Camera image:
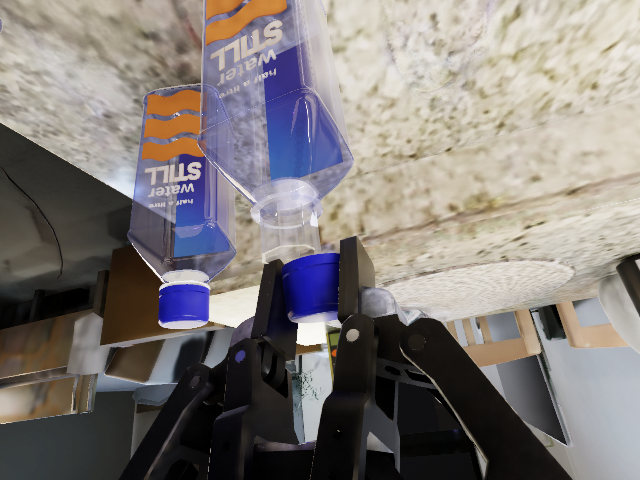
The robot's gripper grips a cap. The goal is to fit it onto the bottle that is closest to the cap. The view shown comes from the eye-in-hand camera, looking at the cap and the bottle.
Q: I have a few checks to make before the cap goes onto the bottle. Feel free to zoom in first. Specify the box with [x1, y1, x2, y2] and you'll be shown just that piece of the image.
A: [240, 190, 400, 350]
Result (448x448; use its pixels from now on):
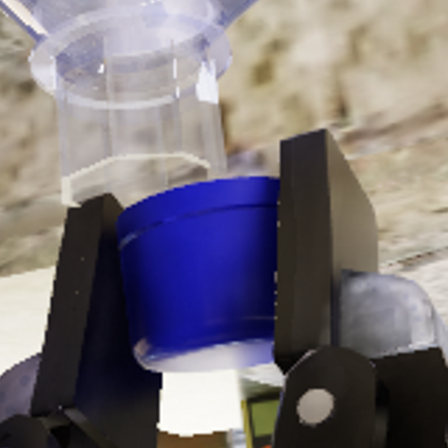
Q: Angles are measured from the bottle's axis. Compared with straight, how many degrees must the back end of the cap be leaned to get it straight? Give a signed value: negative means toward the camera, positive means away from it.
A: -3°
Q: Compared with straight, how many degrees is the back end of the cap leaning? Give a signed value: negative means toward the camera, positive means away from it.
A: +3°
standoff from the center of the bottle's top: 3.4 mm
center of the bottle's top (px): [143, 186]
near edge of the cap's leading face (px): [218, 179]
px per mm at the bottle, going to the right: 6.6
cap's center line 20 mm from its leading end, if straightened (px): [232, 339]
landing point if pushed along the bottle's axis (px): [215, 191]
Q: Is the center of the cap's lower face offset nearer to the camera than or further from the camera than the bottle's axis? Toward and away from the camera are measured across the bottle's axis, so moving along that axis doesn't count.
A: further
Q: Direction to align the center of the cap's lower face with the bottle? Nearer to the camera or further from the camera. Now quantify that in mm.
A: nearer, 5.4 mm
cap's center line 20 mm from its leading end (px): [236, 340]
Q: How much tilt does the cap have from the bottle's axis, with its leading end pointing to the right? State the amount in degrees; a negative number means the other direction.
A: -1
